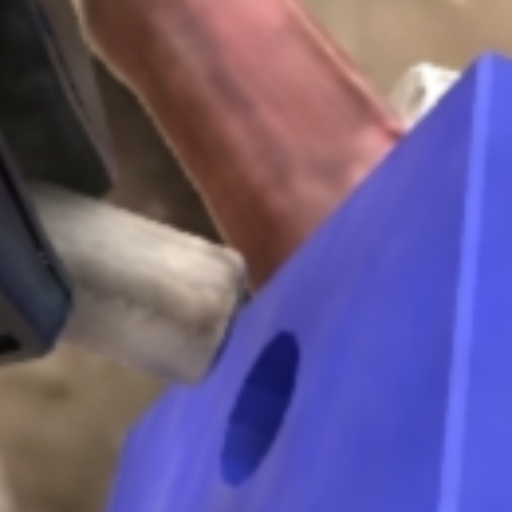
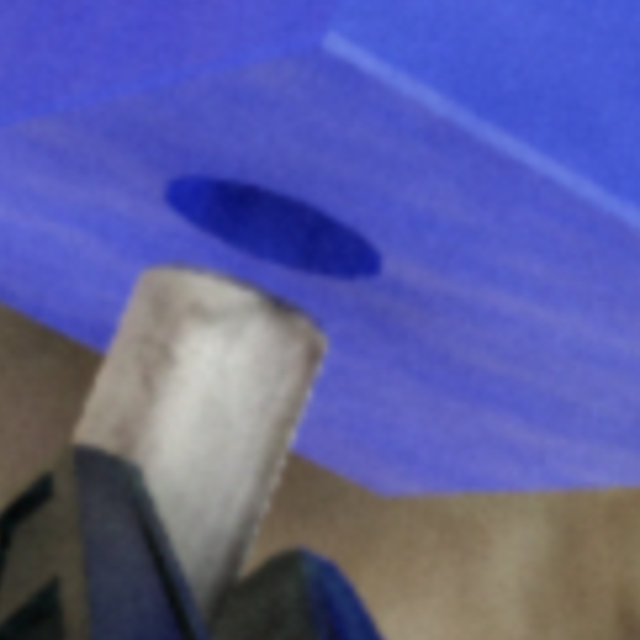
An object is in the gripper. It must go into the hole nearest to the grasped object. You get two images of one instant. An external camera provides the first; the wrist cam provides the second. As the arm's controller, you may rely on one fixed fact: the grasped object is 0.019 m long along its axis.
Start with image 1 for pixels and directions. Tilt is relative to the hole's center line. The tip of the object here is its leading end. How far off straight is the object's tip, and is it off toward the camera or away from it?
2.6°, toward the camera
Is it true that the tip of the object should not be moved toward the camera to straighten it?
Yes
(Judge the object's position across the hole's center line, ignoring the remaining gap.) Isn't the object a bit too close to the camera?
Yes
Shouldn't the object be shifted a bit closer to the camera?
No
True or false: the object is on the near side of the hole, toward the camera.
True
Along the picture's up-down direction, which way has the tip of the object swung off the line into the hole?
Upward
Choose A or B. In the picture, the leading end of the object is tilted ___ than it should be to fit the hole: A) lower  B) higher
B
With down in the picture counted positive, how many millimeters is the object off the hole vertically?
-4 mm
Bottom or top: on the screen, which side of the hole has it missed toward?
top
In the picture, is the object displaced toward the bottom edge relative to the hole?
No
